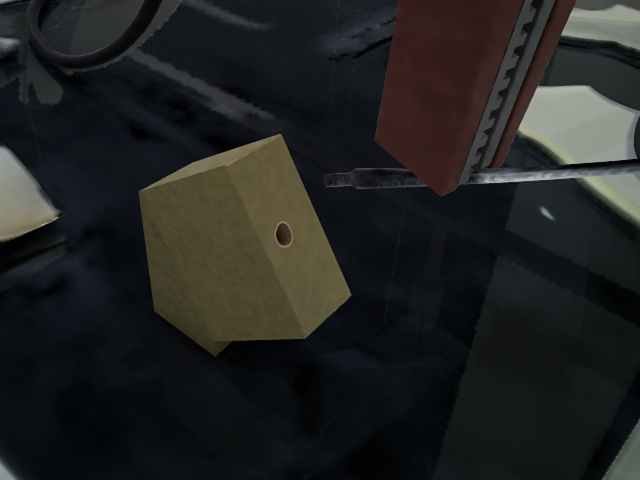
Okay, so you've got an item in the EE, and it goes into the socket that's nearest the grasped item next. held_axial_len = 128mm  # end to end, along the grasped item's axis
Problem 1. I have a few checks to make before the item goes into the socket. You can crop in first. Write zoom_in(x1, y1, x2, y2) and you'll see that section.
zoom_in(230, 80, 410, 260)
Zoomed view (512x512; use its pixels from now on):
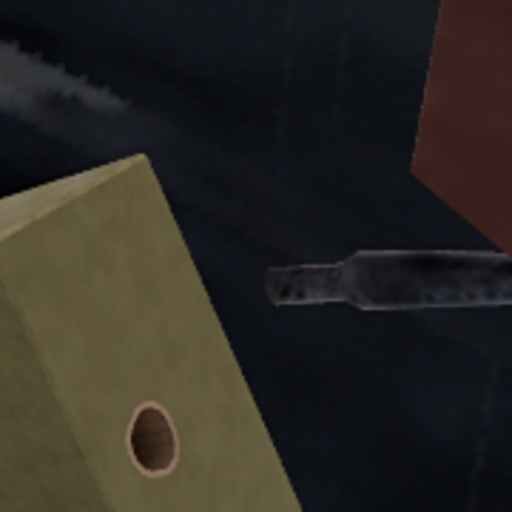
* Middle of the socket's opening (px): [153, 439]
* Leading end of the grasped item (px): [272, 286]
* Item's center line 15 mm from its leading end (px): [411, 278]
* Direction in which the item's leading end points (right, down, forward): [-0.69, -0.02, 0.72]
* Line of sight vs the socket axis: 44 deg
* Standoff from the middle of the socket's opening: 0.0136 m
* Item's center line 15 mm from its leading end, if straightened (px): [416, 251]
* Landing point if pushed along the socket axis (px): [156, 314]
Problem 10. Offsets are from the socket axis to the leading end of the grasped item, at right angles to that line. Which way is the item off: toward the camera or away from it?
Away from the camera, 3.4 mm.
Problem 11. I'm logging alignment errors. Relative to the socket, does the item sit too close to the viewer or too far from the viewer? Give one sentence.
It sits too far from the viewer.
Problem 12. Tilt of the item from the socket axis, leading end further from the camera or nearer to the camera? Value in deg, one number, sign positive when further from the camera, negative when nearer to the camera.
4
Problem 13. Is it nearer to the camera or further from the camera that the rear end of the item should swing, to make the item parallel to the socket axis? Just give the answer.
Further
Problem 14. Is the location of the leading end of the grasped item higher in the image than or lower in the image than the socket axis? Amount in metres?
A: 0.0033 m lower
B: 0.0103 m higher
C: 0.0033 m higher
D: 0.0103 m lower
B
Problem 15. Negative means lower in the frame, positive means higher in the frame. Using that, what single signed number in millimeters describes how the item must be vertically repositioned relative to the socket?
-10.3 mm
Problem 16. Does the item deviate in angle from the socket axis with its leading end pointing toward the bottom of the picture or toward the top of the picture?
Up
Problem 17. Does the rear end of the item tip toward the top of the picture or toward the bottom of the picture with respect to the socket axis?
Down
